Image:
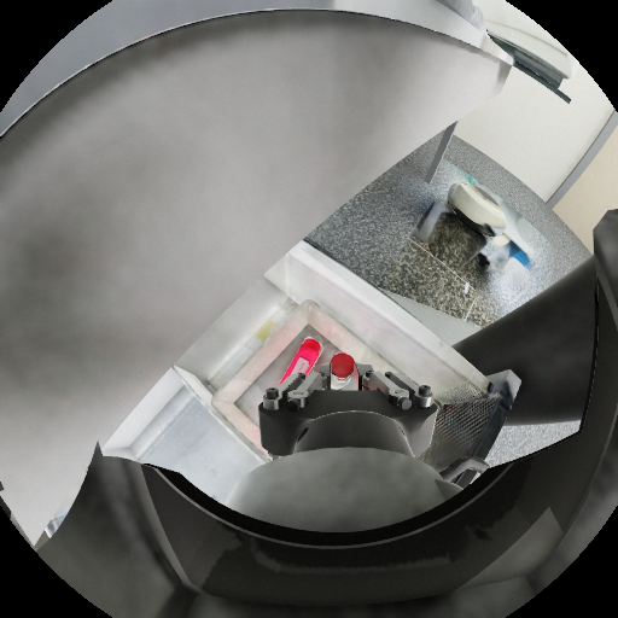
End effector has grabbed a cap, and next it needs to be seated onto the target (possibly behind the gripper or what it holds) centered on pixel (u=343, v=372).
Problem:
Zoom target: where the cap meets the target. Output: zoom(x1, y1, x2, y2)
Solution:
zoom(260, 310, 390, 440)
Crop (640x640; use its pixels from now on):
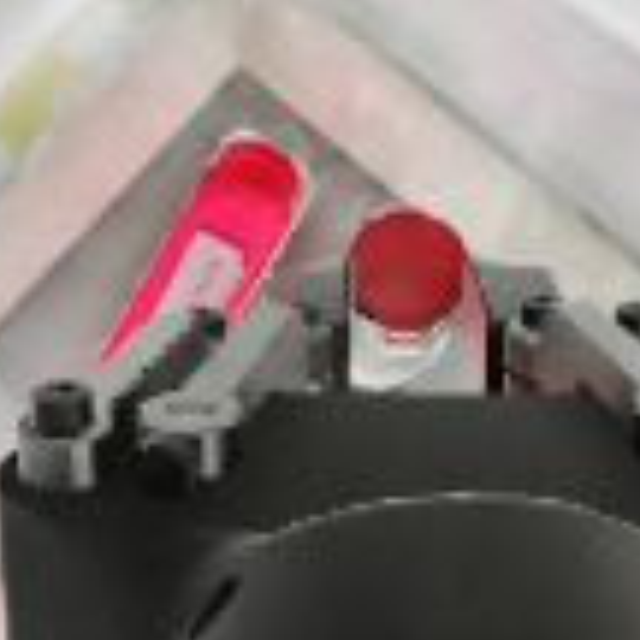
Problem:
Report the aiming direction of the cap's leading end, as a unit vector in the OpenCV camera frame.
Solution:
[0.09, 0.33, 0.94]
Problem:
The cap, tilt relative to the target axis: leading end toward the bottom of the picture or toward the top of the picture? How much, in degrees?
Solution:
Up, 3.1°
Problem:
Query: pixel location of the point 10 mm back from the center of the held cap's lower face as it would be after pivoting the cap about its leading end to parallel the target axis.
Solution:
(411, 267)
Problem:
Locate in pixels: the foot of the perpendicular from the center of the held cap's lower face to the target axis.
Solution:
(412, 303)
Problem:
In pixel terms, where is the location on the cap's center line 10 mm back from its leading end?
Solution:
(405, 270)
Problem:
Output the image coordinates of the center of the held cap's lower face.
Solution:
(403, 276)
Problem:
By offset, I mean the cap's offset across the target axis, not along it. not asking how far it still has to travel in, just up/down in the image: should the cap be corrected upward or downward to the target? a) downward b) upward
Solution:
a
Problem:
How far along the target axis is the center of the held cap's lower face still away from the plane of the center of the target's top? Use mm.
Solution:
Unclear from nearly end-on: about 0 to 12 mm. A side view would help.
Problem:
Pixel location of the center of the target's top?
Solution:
(410, 305)
